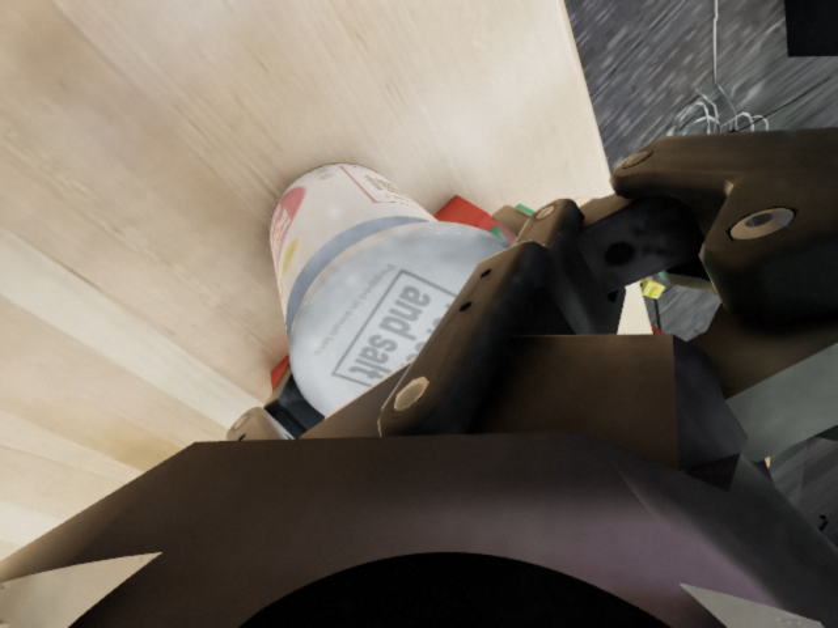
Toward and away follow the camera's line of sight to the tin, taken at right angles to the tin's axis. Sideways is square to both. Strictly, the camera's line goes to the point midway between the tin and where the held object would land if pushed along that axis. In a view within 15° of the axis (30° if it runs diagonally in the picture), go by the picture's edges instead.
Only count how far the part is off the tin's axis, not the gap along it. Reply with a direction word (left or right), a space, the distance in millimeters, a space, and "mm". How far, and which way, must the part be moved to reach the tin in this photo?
left 4.7 mm
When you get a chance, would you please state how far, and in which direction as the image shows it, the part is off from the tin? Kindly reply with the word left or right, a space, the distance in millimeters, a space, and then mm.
right 4.7 mm
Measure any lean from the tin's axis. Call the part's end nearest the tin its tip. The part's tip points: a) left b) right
b
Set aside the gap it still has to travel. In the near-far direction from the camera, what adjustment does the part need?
Move it farther from the camera.
